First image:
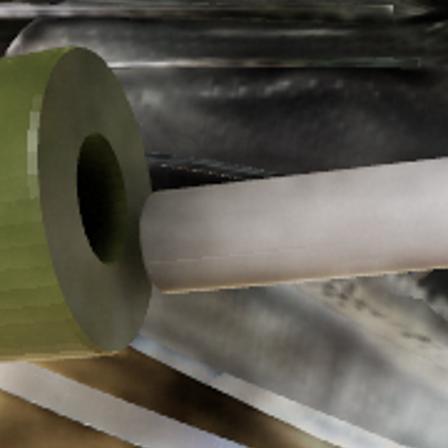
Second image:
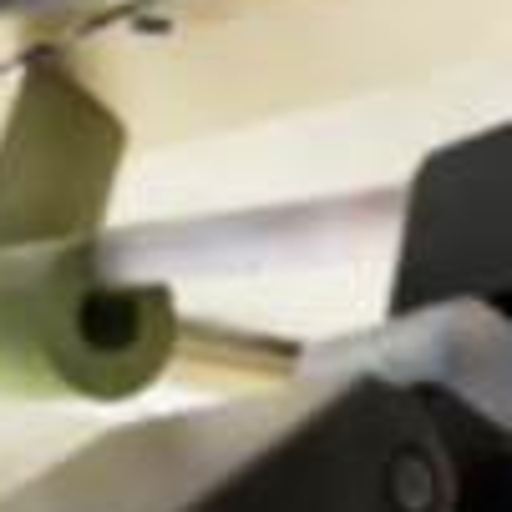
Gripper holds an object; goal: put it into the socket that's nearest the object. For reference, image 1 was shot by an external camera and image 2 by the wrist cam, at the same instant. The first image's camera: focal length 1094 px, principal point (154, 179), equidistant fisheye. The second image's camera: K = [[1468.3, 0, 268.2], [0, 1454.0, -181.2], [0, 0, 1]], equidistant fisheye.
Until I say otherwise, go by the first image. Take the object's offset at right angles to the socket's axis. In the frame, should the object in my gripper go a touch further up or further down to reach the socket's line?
up
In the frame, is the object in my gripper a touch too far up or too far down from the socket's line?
down
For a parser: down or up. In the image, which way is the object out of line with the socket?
down
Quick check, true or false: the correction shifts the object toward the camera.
True
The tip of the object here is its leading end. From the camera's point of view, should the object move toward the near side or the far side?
Toward the near side.
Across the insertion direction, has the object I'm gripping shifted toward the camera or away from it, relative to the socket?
It has shifted away from the camera.
